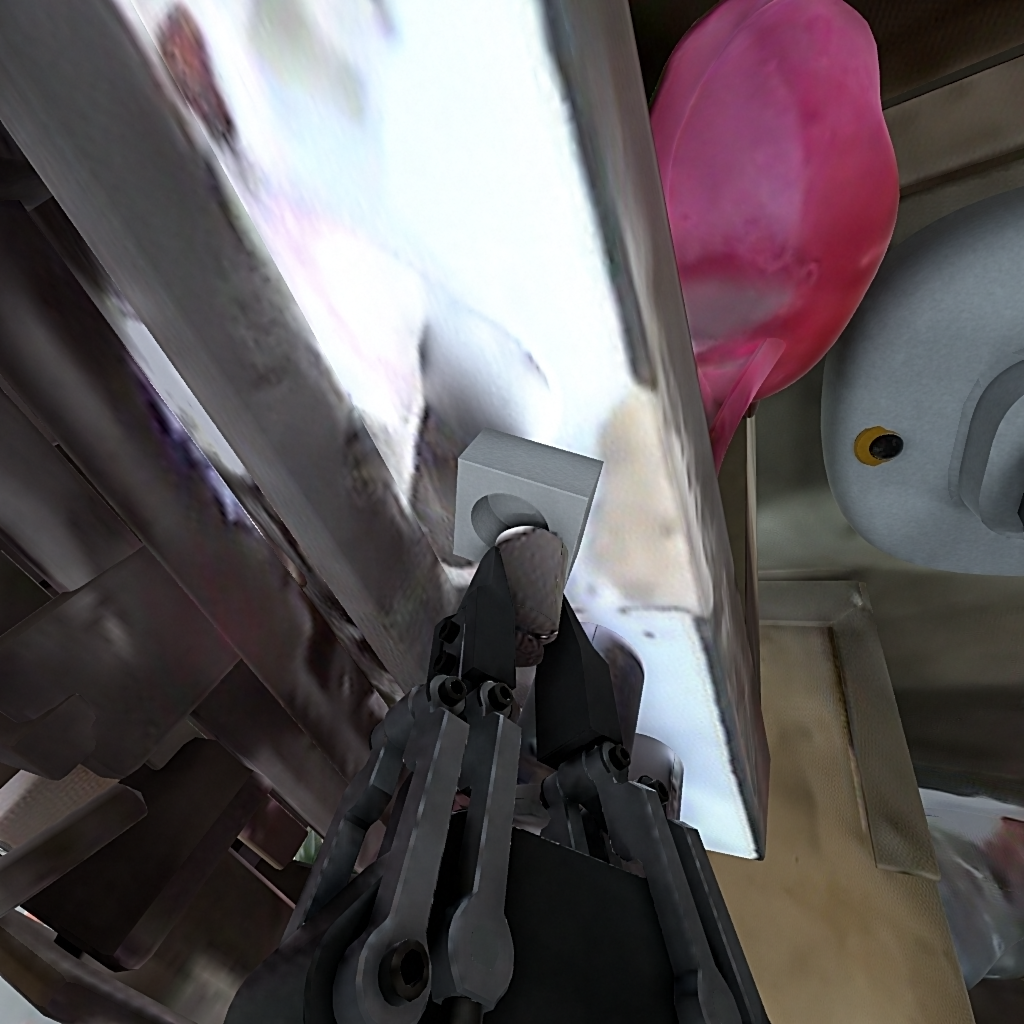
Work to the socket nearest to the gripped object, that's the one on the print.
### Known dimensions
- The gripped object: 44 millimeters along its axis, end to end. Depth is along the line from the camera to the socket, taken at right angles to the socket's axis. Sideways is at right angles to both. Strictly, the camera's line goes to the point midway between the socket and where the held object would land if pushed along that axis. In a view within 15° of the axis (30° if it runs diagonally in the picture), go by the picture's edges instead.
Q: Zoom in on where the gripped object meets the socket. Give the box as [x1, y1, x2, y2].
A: [440, 470, 660, 690]
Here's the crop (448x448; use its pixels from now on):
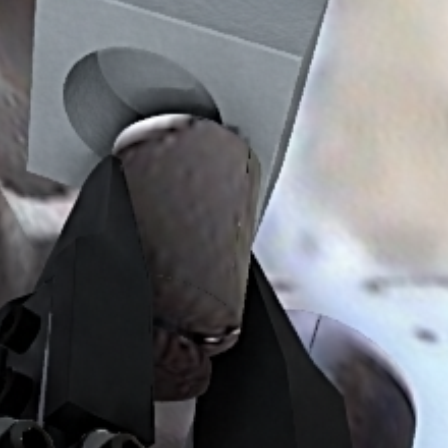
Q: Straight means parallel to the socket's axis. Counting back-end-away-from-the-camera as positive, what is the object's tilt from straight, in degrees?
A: 7 degrees
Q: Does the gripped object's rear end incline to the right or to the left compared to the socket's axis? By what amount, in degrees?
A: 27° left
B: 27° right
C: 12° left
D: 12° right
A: D
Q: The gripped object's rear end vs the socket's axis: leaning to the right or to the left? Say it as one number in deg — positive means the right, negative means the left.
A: 12
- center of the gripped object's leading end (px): (189, 153)
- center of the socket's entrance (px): (141, 116)
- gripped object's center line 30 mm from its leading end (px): (157, 299)
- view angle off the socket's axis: 43°
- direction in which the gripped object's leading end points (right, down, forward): [0.19, -0.72, 0.66]
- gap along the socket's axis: 4.7 mm
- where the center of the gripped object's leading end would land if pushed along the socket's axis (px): (197, 137)
